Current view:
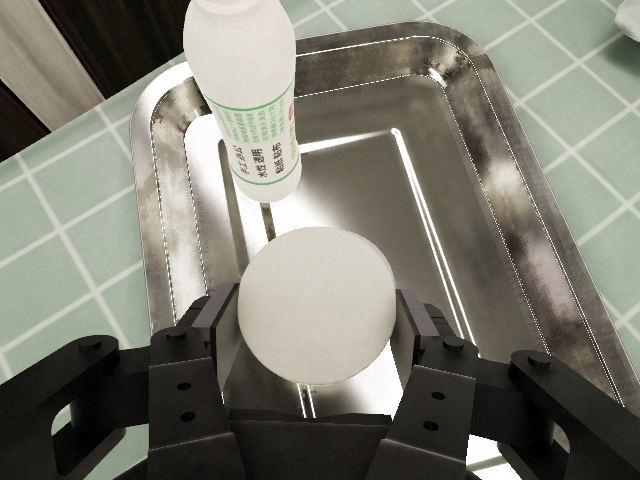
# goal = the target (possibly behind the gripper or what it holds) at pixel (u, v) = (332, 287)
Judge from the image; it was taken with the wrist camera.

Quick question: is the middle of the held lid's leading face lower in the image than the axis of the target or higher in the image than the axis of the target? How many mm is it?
lower, 8 mm

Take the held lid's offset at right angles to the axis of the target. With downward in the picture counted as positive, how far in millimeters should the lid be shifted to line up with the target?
-8 mm

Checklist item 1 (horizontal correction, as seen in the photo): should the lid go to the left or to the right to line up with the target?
Right
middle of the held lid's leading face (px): (317, 307)
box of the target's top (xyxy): [270, 229, 395, 351]
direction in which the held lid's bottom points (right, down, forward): [0.00, 0.33, 0.94]
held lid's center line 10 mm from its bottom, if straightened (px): (317, 301)
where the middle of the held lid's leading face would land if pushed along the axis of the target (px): (317, 307)
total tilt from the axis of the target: 1°
